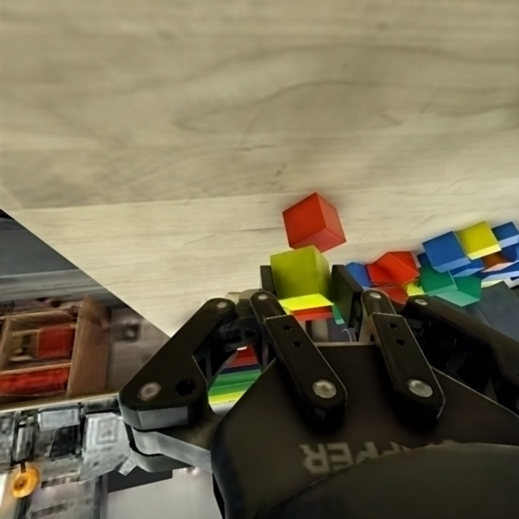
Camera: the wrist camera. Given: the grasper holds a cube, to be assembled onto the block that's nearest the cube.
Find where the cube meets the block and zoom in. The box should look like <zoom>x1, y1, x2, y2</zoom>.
<zoom>180, 160, 380, 360</zoom>
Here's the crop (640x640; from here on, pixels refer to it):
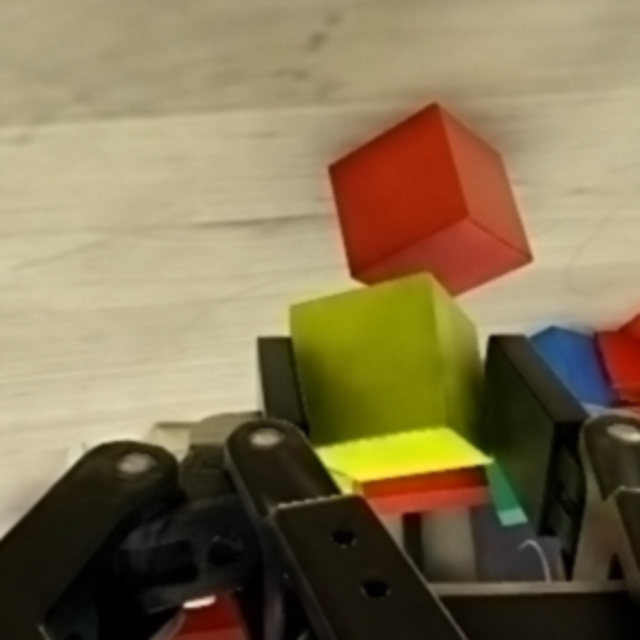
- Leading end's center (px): [385, 314]
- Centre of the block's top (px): [443, 271]
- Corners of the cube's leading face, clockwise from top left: [287, 304], [428, 268], [476, 324], [349, 351]
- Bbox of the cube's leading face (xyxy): [287, 268, 476, 351]
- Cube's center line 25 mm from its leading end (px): [396, 436]
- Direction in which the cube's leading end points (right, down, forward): [-0.02, -0.92, 0.40]
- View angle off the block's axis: 64.6°
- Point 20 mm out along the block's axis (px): [465, 355]
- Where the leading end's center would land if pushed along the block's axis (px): [373, 262]
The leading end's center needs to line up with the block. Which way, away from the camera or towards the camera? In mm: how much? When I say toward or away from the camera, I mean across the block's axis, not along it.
Away, 12.2 mm
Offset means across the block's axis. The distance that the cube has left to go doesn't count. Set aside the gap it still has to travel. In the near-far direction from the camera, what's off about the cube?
It's too near the camera.
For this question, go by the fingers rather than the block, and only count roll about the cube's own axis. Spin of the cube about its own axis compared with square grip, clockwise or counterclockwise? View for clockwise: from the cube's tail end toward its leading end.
Counterclockwise
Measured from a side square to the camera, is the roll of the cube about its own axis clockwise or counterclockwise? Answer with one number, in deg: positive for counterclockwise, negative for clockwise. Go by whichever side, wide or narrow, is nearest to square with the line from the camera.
+19.5
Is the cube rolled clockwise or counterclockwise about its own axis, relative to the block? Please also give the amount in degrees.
Clockwise, 12.3°
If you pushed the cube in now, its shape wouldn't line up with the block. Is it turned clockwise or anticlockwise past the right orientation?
It's turned clockwise past it.
